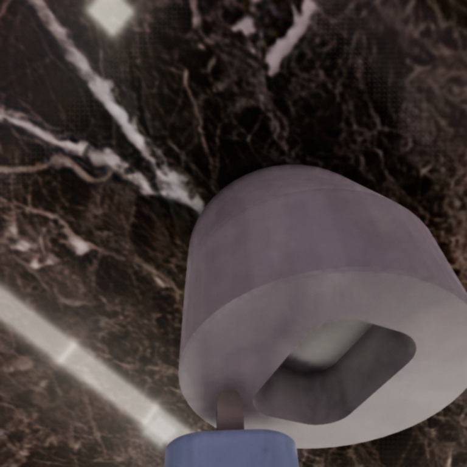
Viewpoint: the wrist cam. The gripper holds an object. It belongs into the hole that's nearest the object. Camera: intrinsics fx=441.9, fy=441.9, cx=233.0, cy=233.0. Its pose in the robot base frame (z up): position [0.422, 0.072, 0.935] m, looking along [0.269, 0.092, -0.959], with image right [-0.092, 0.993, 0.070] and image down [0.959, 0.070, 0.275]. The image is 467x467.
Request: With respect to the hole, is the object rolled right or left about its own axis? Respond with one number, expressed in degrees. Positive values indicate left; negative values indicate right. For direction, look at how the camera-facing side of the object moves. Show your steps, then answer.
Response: Across its leading end, its midline runs from (219, 404) to (240, 403)
Matched to the hole, that would run from (220, 402) to (239, 405)
So it's rolled about 25° left
=> 25

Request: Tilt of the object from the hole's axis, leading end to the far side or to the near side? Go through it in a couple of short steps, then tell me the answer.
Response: Leading end at (229, 404)
10 mm back along its center line: (231, 444)
If it were straight, that would be at (230, 443)
The difference has a component of 0.9 px to the far side
At about 2.07 px/mm, that's 0.9 / 2.07 = 0.4 mm
Its rear end leans asin(0.4 / 10) = 2° that way, so its leading end points to the near side
=> near side

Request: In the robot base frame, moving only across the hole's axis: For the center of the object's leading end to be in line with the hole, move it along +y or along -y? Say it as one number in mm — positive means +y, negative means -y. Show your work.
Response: Move right ≈ 26.0 mm, along [-0.22, 0.97, 0.09]
Move to the far side ≈ -1.7 mm, along [0.89, 0.24, -0.38]
y: 26.0 × 0.97 + -1.7 × 0.24 = 24.8 mm
=> 24.8

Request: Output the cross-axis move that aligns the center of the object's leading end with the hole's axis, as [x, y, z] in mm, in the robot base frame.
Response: [-7.3, 24.8, 3.1]

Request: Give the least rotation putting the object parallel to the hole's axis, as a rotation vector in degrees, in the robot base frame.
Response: [1, -3, 0]

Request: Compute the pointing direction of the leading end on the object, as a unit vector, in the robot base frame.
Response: [-0.43, -0.01, -0.90]

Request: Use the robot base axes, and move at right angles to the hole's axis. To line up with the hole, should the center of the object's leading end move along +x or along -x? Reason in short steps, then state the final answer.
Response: Move right ≈ 26.0 mm, along [-0.22, 0.97, 0.09]
Move to the far side ≈ -1.7 mm, along [0.89, 0.24, -0.38]
x: 26.0 × -0.22 + -1.7 × 0.89 = -7.2 mm
=> -x

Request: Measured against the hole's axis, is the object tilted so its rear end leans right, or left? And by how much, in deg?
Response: 0 degrees

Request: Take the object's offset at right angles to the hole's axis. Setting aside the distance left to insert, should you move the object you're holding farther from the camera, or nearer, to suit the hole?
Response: Nearer

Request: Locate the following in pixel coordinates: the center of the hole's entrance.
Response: (329, 378)

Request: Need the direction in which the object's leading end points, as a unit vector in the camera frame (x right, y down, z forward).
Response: [-0.04, -0.66, 0.75]

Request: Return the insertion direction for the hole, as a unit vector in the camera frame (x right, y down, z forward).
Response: [-0.03, -0.63, 0.78]

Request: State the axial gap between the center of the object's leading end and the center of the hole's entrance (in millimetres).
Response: 3.3 mm

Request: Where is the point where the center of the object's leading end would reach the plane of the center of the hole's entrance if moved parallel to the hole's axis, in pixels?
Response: (229, 392)
